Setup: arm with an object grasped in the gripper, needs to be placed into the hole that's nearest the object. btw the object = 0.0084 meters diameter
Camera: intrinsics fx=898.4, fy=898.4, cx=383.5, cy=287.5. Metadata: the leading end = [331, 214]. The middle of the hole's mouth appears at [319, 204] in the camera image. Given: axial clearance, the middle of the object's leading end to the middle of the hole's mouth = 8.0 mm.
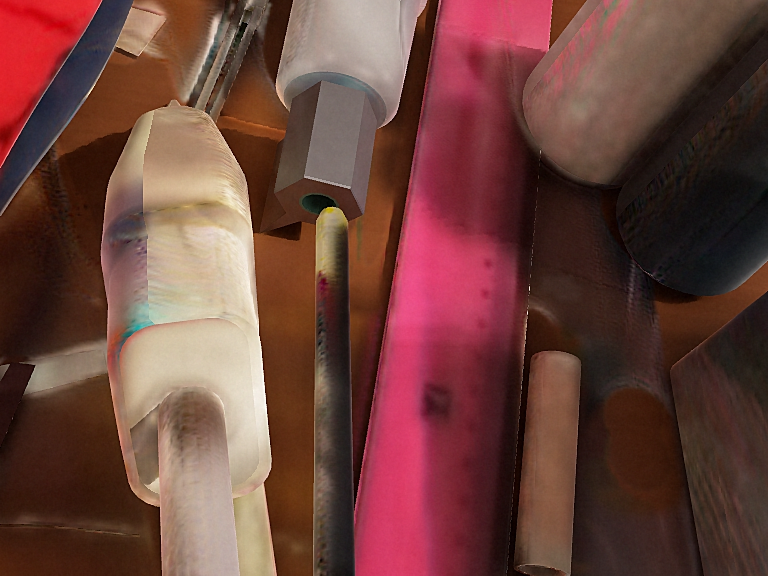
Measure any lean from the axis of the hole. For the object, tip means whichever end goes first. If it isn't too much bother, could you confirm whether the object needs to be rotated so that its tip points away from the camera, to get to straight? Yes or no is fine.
No
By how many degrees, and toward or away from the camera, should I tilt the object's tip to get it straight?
10 degrees, toward the camera.
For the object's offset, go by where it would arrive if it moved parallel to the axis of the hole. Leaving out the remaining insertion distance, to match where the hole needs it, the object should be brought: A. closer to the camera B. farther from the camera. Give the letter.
B
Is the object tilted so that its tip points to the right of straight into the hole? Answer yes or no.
no
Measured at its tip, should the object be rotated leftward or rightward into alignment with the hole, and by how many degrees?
Rightward, 7°
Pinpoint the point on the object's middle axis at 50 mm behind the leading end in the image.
[332, 380]
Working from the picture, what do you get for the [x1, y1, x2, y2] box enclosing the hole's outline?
[301, 194, 336, 213]
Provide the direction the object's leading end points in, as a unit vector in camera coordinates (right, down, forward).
[-0.04, -0.80, 0.60]
